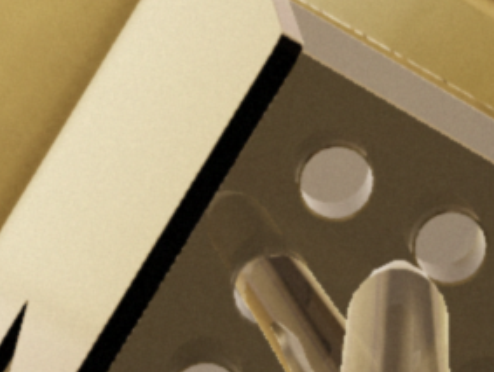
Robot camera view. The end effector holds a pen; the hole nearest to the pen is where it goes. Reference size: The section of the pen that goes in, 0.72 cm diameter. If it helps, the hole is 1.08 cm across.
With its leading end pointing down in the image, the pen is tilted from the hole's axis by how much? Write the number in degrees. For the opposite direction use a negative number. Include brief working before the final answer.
Leading end at (399, 274)
20 mm back along its center line: (397, 327)
If it were straight, that would be at (423, 329)
The difference has a component of 3.1 px up in the image
At about 9.47 px/mm, that's 3.1 / 9.47 = 0.3 mm
Its tail end leans asin(0.3 / 20) = 1° that way, so its leading end points down in the image
Answer: 1
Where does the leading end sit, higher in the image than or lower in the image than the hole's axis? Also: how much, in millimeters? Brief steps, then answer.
Leading end at (399, 274), hole at (336, 182)
Gap along the axis ≈ 71.0 mm
Pushed straight in, it lands at (340, 139)
Its miss has a component of 43.8 px up in the image
Scale that way ≈ 6.52 px/mm
Offset = 43.8 / 6.52 = 6.7 mm
Answer: higher, 6.7 mm
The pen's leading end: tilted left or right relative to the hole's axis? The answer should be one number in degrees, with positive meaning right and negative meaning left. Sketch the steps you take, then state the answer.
Leading end at (399, 274)
20 mm back along its center line: (397, 327)
If it were straight, that would be at (423, 329)
The difference has a component of 26.3 px left
At about 9.63 px/mm, that's 26.3 / 9.63 = 2.7 mm
Its tail end leans asin(2.7 / 20) = 8° that way, so its leading end points right
Answer: 8
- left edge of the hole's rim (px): (300, 184)
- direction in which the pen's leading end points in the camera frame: [-0.01, -0.07, 1.00]
